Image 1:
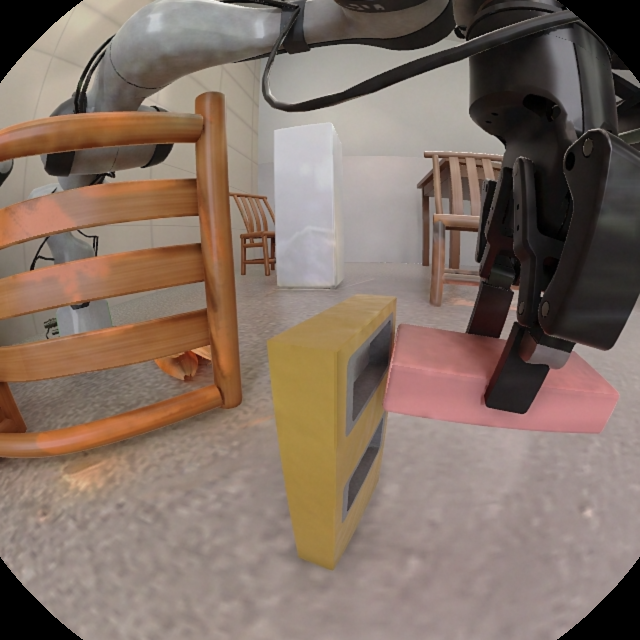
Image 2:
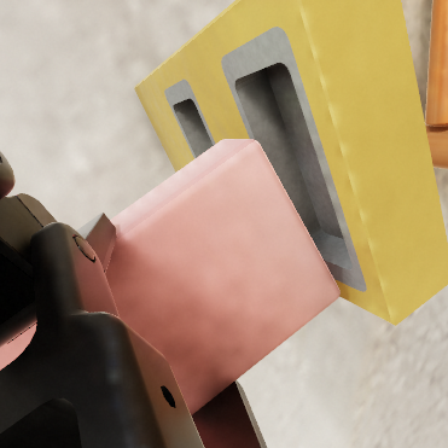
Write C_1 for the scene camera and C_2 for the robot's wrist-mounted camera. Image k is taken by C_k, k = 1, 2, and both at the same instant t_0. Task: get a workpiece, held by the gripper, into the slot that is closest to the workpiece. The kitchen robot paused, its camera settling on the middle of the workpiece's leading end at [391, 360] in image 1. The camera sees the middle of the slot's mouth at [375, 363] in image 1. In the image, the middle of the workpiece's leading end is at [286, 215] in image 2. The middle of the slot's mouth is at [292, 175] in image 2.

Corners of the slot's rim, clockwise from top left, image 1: [390, 318], [388, 365], [352, 424], [354, 361]
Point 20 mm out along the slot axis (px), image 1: [414, 369]
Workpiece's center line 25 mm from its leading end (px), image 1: [436, 368]
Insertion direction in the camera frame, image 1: [-0.89, -0.10, 0.44]
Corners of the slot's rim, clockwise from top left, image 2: [232, 81], [285, 59], [354, 272], [297, 248]
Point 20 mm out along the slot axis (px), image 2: [240, 207]
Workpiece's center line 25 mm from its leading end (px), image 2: [224, 262]
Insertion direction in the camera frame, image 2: [0.83, -0.51, 0.23]
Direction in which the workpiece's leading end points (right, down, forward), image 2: [0.80, -0.60, 0.10]
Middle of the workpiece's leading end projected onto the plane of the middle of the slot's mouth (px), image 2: [300, 206]
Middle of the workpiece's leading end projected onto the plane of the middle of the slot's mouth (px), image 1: [380, 359]

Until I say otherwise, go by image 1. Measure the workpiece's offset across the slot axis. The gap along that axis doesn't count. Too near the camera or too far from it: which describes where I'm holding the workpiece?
Too far from it.

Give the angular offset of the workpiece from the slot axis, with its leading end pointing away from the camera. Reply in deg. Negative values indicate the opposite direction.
-9

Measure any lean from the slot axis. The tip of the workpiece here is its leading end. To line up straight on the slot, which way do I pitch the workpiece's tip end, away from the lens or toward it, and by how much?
Away from the lens, 9°

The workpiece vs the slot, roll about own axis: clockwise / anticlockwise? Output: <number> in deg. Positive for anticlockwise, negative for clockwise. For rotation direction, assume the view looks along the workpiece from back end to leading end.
+1

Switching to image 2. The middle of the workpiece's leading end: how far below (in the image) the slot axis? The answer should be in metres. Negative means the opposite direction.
+0.0096

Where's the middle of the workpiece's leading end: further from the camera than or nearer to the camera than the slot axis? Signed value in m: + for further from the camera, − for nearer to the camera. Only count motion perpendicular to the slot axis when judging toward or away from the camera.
+0.0065
